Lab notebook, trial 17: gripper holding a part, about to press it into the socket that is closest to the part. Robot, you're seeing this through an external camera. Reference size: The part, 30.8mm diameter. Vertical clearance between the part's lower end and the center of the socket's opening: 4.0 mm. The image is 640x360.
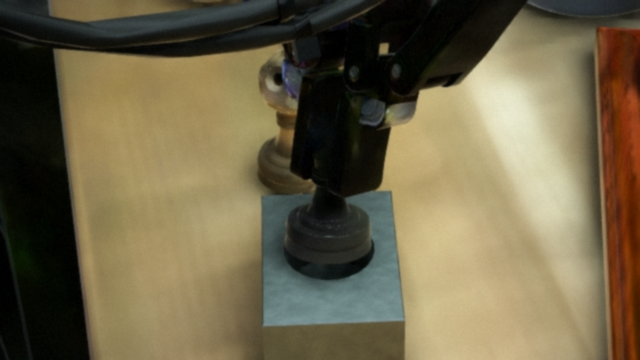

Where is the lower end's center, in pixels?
x=328, y=243

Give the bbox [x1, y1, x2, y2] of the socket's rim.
[283, 218, 374, 280]

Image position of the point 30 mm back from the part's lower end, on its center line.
x=329, y=167

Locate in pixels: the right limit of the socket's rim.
x=374, y=247

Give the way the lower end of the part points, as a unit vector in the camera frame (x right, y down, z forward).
[-0.02, 0.90, 0.43]

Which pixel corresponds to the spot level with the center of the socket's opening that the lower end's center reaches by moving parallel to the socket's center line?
x=328, y=251

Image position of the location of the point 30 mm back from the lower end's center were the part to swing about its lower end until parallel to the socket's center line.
x=326, y=178

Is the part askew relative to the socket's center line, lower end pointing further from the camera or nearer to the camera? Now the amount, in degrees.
nearer, 14°

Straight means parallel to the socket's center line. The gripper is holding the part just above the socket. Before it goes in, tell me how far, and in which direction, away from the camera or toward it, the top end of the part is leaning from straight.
14 degrees, away from the camera

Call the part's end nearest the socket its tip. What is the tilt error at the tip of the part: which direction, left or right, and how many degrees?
Left, 2°

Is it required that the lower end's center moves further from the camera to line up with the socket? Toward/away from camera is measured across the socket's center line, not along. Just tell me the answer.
yes

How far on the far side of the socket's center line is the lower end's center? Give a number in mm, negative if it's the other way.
-1.6
